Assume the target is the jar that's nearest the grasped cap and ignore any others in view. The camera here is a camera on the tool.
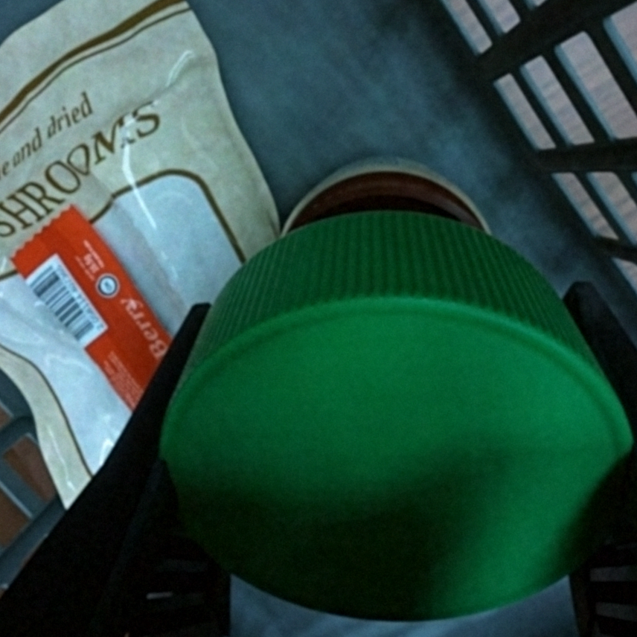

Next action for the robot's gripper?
Swing the grasped cap's back end 14° nearer to the camera, pivoting on its leading end. Move the grasped cap 1 mm to the right and 4 mm nearer to the camera. Then guide it straight on.

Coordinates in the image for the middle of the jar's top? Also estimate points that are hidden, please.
(383, 311)

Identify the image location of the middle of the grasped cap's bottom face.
(381, 381)

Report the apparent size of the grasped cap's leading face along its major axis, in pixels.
375 px

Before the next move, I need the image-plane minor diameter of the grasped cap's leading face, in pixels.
292 px

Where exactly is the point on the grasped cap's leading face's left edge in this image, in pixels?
(203, 382)

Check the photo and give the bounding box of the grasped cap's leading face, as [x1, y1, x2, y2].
[201, 209, 575, 502]

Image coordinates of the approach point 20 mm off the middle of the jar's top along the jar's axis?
(384, 344)

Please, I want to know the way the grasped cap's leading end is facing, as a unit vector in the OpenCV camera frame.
[0.07, -0.47, 0.88]

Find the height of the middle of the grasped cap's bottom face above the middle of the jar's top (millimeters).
27 mm

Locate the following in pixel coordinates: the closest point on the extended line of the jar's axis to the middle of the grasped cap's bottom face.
(384, 360)

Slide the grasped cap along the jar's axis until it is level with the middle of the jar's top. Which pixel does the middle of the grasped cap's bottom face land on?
(381, 328)
